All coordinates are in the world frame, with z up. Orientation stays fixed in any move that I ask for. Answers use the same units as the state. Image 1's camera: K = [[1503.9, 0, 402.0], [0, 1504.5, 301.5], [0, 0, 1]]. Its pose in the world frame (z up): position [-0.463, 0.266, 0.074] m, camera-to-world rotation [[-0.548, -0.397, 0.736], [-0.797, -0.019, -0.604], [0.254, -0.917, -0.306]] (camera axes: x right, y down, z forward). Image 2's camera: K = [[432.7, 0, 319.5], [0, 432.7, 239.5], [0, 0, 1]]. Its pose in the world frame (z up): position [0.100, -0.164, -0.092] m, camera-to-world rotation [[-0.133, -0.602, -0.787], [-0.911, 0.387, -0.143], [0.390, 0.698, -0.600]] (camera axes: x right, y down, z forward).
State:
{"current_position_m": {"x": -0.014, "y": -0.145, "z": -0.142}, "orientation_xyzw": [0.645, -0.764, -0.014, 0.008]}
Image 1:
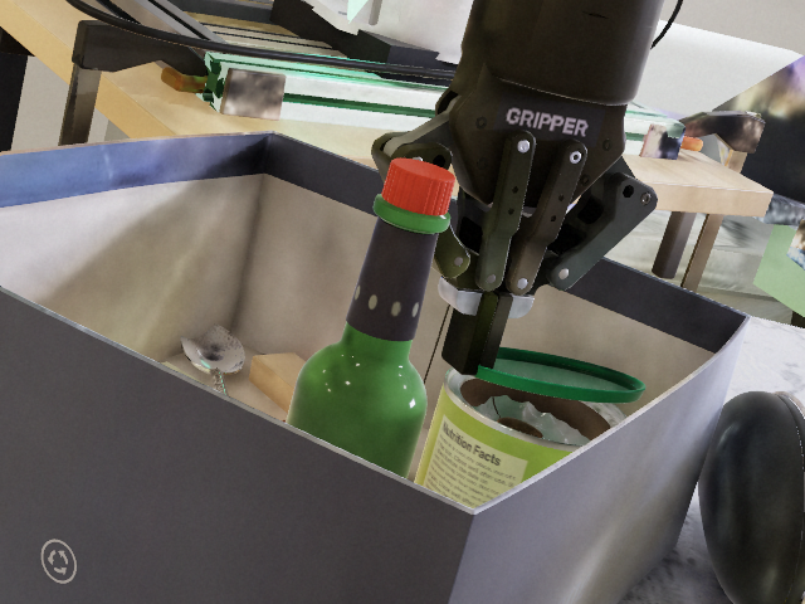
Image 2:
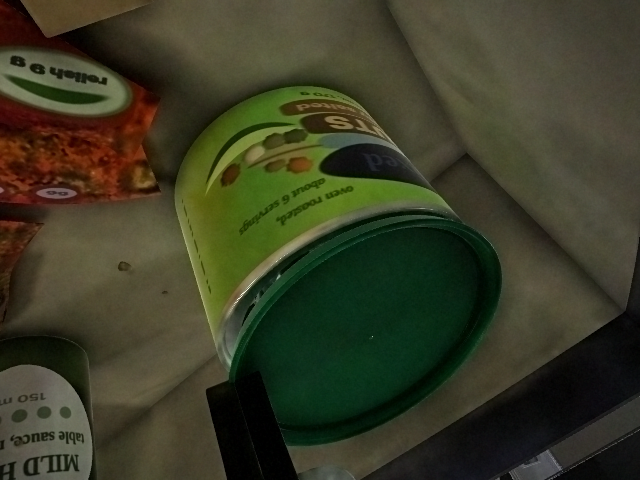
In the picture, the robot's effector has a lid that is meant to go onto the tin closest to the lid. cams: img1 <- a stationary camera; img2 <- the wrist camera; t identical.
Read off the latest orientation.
[0.645, -0.764, -0.014, 0.008]
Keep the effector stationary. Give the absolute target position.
{"x": -0.014, "y": -0.145, "z": -0.142}
